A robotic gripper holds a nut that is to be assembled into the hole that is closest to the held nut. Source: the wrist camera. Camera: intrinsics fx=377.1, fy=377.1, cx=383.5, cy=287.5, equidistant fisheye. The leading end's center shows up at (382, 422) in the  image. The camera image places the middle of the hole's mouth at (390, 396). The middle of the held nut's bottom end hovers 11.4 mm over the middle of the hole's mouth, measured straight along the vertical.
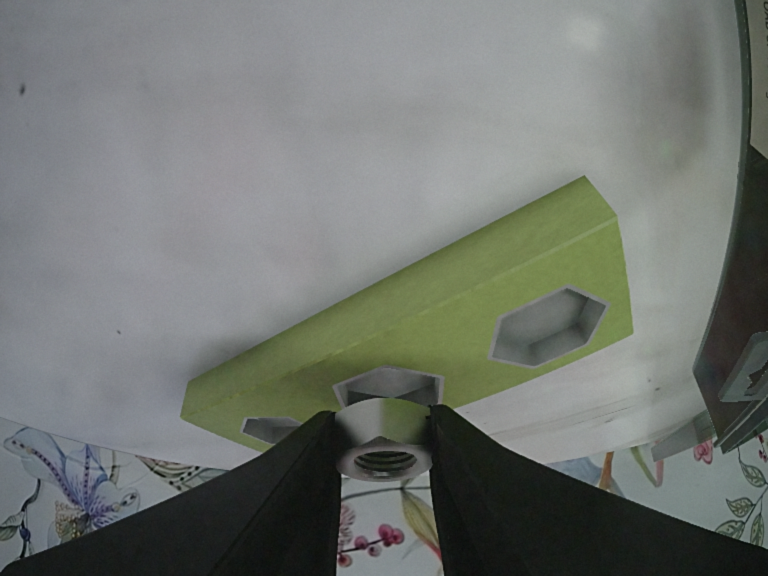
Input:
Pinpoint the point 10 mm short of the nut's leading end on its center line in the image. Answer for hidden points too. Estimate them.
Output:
(384, 458)
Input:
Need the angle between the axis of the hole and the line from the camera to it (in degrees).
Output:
63°
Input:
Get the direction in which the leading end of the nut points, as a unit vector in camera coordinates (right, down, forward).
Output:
[-0.04, -0.65, 0.76]
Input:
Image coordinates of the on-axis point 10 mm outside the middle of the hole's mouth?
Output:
(392, 428)
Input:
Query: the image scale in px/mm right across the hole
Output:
3.5
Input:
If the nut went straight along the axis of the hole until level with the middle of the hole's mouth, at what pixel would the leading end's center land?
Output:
(380, 382)
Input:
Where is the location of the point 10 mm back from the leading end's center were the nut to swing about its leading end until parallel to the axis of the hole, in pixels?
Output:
(385, 459)
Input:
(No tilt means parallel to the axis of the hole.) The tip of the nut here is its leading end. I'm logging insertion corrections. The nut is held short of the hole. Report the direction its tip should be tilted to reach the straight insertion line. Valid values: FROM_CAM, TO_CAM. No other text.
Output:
TO_CAM
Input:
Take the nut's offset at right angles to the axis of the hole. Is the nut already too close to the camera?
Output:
Yes
